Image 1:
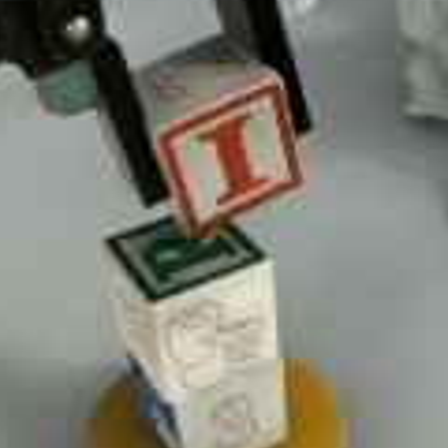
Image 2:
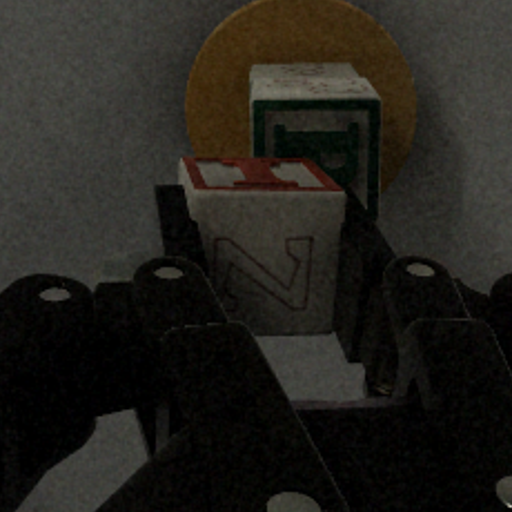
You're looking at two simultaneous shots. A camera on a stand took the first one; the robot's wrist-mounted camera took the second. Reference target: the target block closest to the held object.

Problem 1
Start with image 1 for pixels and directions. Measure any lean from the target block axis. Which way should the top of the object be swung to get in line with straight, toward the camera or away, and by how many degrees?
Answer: Away from the camera, 6°
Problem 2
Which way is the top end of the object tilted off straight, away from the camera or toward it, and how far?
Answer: Toward the camera, 6 degrees
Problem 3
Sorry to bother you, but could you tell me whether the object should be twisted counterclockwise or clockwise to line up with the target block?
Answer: Counterclockwise
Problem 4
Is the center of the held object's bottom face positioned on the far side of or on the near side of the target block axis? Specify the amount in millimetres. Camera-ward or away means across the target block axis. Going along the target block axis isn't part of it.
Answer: 18.2 mm to the far side
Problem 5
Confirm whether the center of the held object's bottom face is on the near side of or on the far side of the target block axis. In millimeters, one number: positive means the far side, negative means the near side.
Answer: +18.2
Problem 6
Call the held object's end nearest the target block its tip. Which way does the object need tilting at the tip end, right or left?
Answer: Left
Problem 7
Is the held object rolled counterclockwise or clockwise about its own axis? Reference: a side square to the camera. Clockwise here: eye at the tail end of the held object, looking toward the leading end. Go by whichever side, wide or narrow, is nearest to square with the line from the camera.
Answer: counterclockwise
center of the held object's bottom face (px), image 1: (222, 181)
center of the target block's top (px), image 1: (183, 247)
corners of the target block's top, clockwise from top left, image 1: (98, 238), (212, 198), (274, 258), (149, 306)
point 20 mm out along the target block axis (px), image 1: (174, 171)
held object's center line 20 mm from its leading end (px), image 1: (202, 113)
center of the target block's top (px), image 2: (316, 161)
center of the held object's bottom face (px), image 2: (243, 221)
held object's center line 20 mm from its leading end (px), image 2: (258, 249)
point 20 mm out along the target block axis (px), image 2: (321, 186)
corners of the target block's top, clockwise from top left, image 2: (249, 97), (383, 96), (380, 224), (252, 224)
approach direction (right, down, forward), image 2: [0.18, -0.34, 0.92]
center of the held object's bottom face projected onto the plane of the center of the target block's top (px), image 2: (244, 214)
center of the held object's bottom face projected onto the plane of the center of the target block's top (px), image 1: (224, 200)
